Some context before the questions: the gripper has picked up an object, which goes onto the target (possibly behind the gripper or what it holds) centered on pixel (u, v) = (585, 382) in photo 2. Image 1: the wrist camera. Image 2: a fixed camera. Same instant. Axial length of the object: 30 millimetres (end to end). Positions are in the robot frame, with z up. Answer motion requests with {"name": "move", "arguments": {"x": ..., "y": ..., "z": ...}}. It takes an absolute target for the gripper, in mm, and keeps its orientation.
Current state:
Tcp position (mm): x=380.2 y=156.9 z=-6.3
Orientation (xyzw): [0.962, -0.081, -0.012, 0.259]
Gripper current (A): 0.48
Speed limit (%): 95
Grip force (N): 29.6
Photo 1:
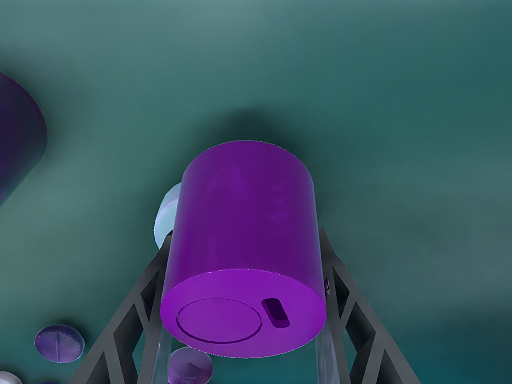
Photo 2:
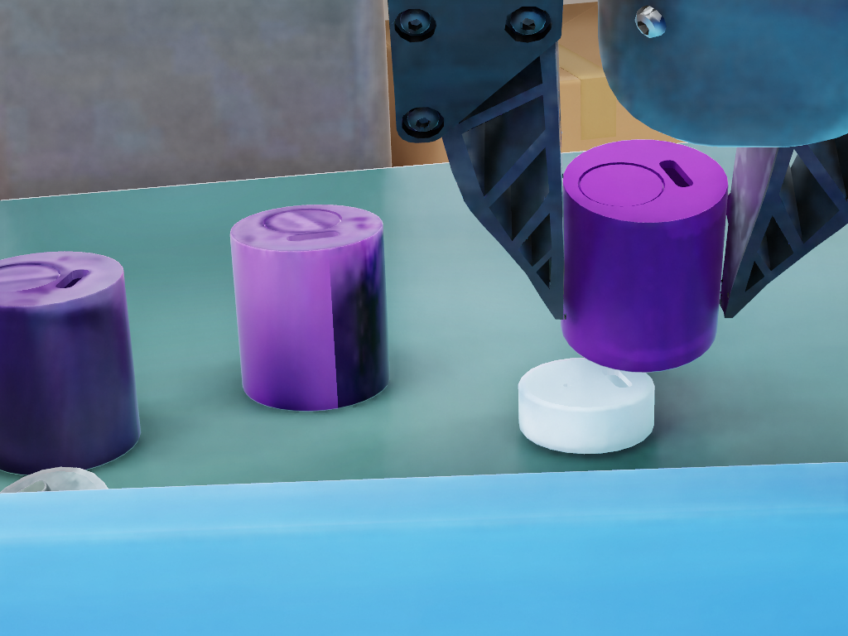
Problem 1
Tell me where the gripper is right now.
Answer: x=380.2 y=156.9 z=-6.3
